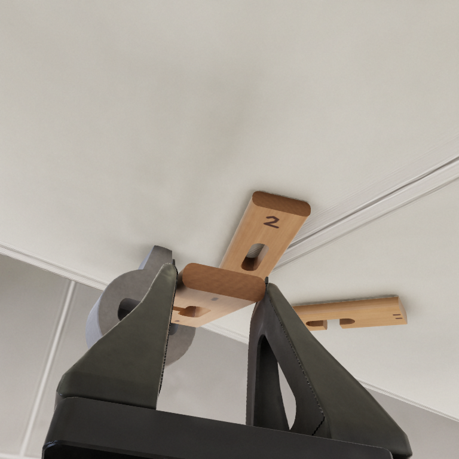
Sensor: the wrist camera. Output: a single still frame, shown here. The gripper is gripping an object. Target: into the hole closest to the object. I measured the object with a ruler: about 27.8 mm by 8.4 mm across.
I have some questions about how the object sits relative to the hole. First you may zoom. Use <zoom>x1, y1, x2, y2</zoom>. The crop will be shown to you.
<zoom>90, 190, 320, 420</zoom>
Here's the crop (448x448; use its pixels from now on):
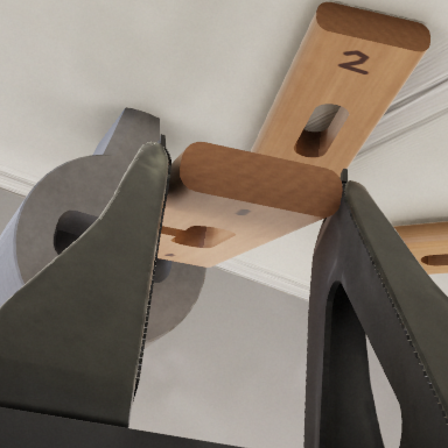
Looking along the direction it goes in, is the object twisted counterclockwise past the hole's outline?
Yes.
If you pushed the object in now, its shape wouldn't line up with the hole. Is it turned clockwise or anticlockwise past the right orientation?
It's turned anticlockwise past it.
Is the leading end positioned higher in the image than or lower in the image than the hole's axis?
Lower
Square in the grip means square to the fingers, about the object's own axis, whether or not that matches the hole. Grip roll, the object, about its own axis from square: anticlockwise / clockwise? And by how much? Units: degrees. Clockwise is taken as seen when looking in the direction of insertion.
0 degrees
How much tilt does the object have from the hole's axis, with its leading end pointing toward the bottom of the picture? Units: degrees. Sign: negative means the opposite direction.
-13
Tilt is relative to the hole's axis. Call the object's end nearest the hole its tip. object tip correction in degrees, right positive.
-9
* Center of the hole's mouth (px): (114, 246)
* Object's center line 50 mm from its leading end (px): (209, 215)
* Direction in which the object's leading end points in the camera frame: [-0.27, 0.27, 0.93]
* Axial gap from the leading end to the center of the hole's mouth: 21.4 mm
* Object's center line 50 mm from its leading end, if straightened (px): (249, 169)
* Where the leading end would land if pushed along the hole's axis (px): (139, 267)
